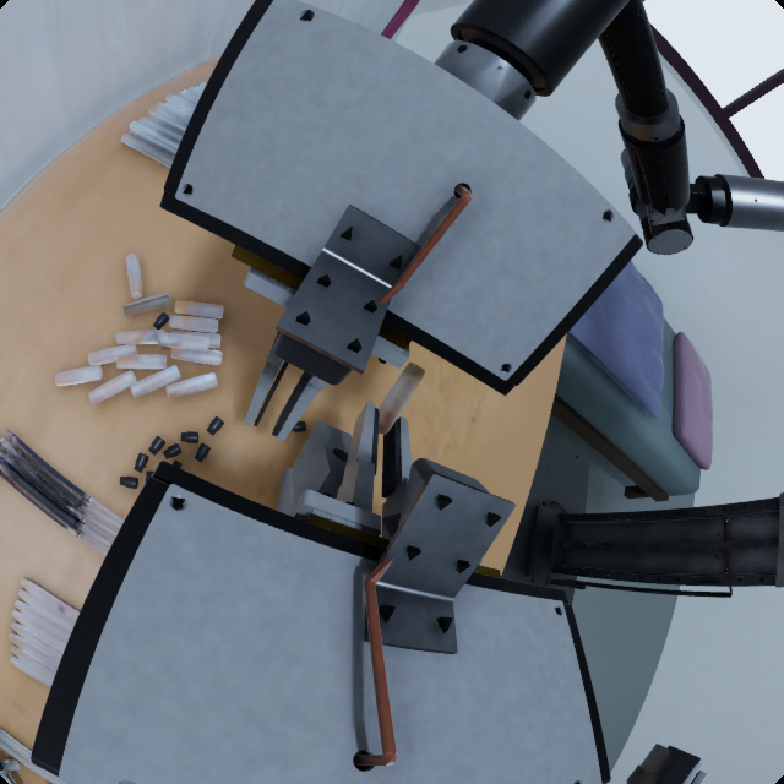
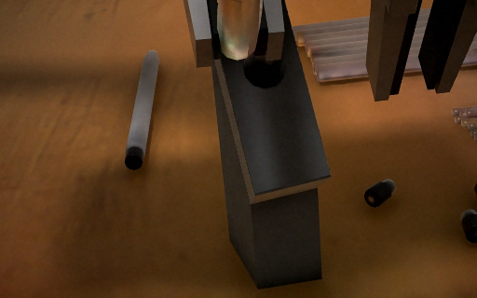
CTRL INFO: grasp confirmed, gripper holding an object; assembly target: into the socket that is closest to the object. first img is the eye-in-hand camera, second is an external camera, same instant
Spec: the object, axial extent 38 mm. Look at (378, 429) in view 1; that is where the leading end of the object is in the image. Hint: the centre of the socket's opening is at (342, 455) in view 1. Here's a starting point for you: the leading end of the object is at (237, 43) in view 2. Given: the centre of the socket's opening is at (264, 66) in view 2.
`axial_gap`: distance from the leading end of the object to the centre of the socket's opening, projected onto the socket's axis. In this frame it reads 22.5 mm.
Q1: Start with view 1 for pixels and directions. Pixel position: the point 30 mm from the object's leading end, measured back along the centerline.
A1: (408, 380)
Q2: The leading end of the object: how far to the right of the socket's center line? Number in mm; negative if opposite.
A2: 9
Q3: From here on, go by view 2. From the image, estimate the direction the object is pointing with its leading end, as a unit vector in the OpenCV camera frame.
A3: [-0.03, 0.25, 0.97]
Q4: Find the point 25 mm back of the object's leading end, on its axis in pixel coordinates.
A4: (240, 4)
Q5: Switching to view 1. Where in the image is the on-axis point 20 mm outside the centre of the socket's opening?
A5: (361, 424)
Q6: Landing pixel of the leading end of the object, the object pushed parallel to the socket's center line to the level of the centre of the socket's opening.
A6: (356, 464)
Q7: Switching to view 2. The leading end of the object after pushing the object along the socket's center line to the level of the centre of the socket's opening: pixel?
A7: (235, 62)
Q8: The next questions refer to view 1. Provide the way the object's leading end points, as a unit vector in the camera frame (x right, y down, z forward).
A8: [-0.51, 0.81, 0.29]
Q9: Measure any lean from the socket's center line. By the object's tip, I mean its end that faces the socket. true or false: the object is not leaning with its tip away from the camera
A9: false
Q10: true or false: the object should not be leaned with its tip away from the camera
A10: true
